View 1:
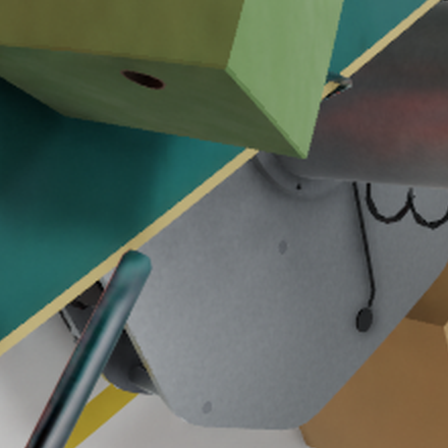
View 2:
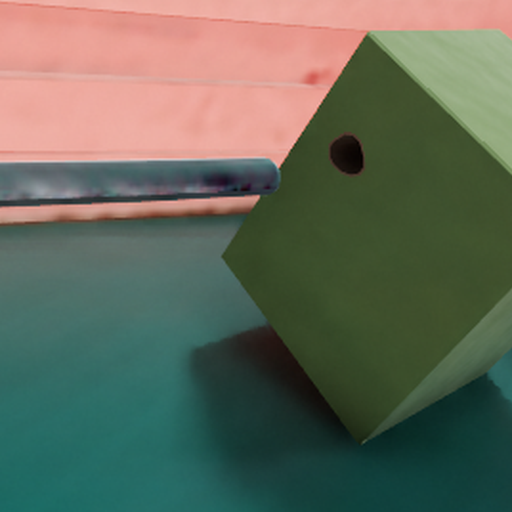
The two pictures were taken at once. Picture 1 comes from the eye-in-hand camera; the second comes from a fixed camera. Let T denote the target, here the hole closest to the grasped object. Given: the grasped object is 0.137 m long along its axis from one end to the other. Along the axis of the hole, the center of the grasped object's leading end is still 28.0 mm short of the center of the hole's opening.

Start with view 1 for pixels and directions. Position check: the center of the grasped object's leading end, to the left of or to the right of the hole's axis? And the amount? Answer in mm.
right, 8.1 mm
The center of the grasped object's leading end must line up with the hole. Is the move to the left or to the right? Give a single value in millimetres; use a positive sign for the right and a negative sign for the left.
-8.1
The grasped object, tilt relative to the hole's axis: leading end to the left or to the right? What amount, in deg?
right, 8.5 degrees
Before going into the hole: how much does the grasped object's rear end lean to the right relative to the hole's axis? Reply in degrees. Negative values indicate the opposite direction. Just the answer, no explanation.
-8.5
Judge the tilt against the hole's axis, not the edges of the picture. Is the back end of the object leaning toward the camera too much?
Yes
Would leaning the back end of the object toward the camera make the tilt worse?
Yes
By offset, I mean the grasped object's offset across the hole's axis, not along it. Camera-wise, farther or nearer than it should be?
Farther
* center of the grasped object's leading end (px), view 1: [141, 254]
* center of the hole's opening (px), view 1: [142, 79]
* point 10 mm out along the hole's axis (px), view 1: [126, 135]
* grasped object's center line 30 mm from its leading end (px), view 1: [60, 419]
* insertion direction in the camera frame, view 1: [0.30, -0.95, 0.04]
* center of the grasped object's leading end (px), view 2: [273, 176]
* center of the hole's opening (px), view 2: [346, 156]
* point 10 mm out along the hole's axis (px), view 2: [309, 162]
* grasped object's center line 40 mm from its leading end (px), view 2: [3, 183]
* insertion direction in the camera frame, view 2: [0.73, -0.08, 0.68]
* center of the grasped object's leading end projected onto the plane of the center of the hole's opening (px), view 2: [386, 155]
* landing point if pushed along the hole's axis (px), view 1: [187, 96]
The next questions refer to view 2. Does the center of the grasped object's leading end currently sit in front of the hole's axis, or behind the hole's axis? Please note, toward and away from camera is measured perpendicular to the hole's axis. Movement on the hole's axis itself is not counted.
in front
